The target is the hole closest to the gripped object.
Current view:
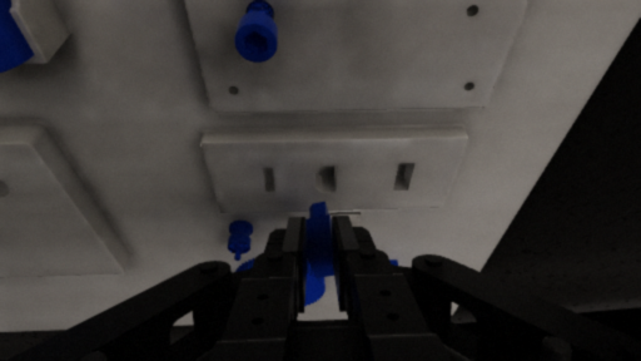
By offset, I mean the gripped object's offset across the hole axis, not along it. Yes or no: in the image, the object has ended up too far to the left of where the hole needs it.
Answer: Yes
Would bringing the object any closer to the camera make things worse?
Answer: No
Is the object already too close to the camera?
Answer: No
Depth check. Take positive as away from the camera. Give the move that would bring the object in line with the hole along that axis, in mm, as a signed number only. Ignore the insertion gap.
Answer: -7.4
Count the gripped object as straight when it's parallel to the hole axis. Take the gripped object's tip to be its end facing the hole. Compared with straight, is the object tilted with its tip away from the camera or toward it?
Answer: It's tilted with its tip away from the camera.
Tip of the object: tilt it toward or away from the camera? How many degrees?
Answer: Toward, 5°
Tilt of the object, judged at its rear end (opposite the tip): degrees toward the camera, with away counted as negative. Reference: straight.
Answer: 5°
